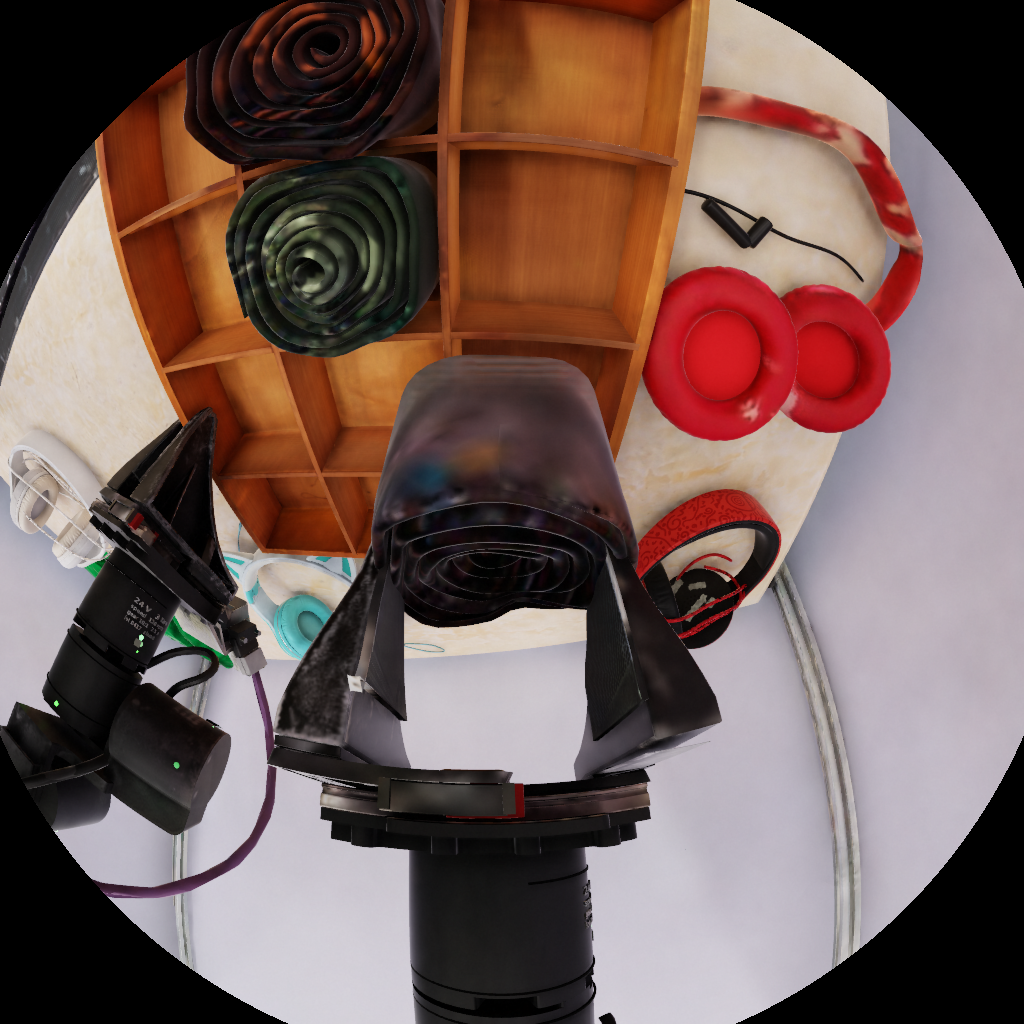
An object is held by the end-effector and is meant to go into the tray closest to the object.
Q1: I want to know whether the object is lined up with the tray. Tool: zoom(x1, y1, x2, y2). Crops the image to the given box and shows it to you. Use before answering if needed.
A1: zoom(320, 160, 770, 610)
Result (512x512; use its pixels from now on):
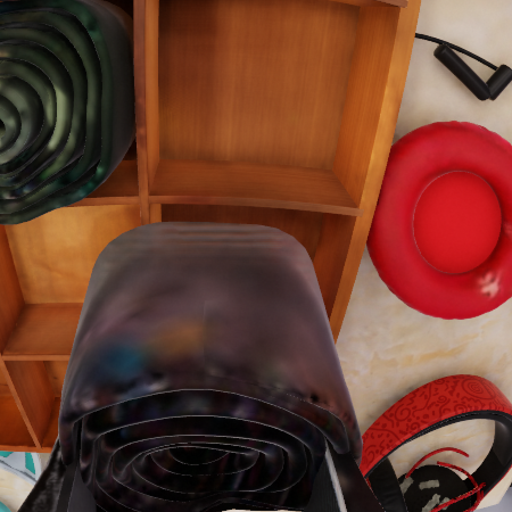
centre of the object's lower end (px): (201, 313)
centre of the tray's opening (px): (246, 291)
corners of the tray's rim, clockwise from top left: (148, 203), (357, 216), (318, 359), (156, 356)
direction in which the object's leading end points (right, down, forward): [-0.03, -0.82, 0.57]
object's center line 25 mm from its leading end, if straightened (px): (201, 359)
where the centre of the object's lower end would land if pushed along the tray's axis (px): (202, 276)

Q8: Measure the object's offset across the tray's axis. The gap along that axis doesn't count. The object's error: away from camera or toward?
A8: Toward the camera.

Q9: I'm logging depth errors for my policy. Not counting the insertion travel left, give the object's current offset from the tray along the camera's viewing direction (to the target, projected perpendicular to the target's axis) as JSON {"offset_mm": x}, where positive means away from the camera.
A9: {"offset_mm": -9.2}

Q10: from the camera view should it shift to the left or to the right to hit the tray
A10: to the right

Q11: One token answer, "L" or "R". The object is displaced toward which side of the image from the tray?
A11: L

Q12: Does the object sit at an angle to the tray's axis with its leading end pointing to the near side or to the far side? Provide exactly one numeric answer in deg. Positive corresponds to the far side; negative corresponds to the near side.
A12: -5
